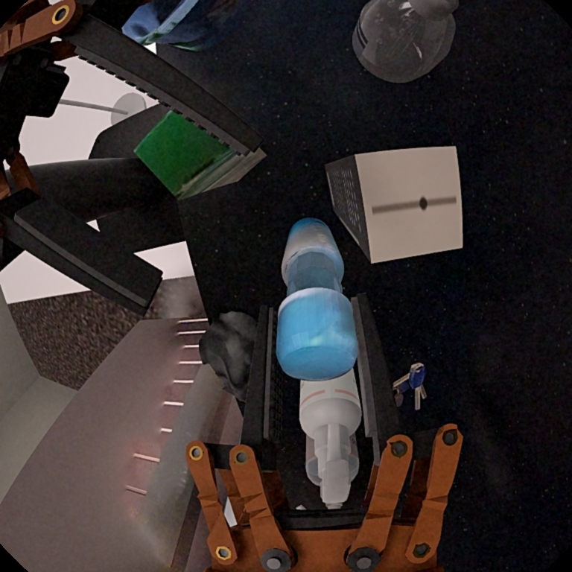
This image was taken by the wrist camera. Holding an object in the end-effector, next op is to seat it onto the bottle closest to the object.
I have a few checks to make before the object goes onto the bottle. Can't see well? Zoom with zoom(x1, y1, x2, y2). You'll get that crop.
zoom(200, 220, 380, 400)
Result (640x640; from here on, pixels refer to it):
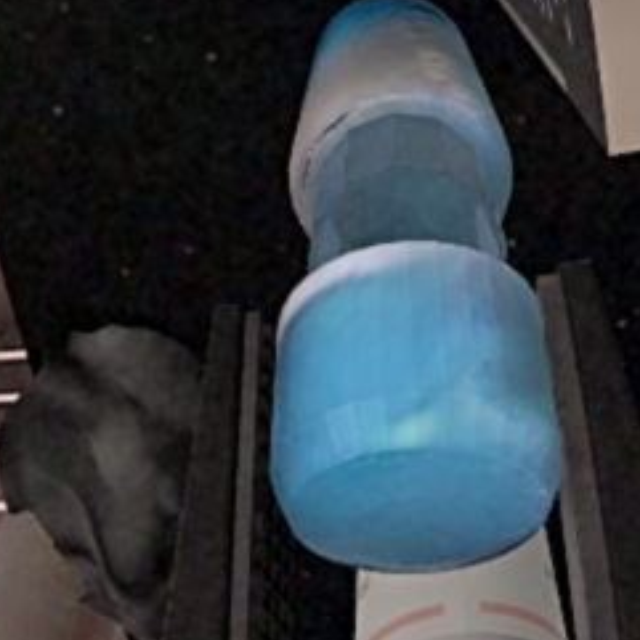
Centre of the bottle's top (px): (407, 260)
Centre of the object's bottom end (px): (410, 336)
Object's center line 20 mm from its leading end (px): (416, 451)
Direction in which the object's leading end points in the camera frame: [0.03, -0.69, 0.72]
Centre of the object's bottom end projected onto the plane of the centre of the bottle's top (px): (406, 274)
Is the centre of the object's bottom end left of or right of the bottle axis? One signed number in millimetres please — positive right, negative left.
-0.2
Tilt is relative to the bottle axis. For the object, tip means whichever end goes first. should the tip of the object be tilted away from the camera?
yes
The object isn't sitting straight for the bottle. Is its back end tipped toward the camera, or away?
Away
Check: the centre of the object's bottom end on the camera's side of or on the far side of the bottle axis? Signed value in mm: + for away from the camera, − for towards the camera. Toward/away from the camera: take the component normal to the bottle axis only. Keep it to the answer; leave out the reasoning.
2.5
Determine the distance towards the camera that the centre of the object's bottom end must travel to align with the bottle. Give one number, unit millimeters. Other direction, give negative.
2.5
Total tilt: 19°
